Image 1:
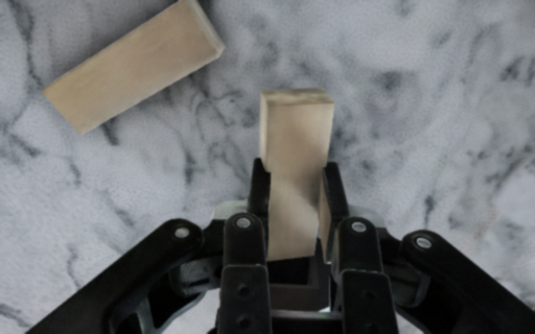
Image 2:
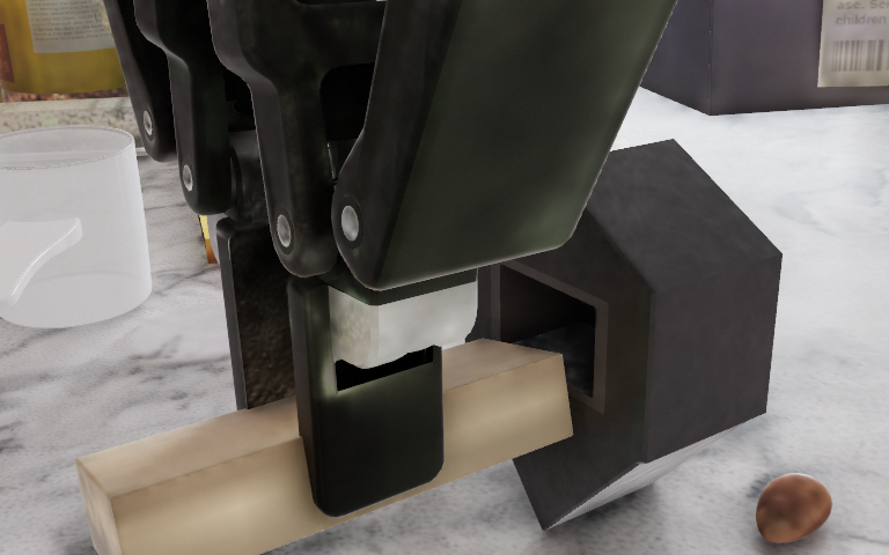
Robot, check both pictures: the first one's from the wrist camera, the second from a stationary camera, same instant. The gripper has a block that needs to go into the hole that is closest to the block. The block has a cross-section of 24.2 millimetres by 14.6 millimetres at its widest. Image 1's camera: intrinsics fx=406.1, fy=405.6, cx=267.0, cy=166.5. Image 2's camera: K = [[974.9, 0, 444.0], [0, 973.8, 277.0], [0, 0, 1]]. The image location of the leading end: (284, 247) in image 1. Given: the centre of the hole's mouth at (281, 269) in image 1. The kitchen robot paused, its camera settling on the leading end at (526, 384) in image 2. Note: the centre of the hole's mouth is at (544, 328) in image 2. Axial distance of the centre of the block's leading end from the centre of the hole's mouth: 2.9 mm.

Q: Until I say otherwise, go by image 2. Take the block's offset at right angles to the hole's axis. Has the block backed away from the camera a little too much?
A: Yes
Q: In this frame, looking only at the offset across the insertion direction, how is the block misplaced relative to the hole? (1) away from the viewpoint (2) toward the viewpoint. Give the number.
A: 1
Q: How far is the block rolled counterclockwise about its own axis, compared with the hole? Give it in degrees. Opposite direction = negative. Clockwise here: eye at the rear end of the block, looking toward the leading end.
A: 14
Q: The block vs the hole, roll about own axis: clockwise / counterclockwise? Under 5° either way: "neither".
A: counterclockwise
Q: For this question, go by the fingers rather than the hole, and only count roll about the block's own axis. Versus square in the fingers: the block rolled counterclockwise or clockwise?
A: counterclockwise
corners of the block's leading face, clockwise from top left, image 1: (256, 240), (305, 234), (314, 256), (262, 262)
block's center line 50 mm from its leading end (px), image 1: (292, 155)
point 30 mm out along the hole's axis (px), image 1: (285, 216)
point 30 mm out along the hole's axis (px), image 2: (397, 373)
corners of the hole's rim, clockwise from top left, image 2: (500, 263), (596, 307), (593, 398), (500, 345)
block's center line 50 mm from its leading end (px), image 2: (267, 470)
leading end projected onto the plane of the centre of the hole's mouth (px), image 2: (539, 379)
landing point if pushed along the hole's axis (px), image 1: (284, 252)
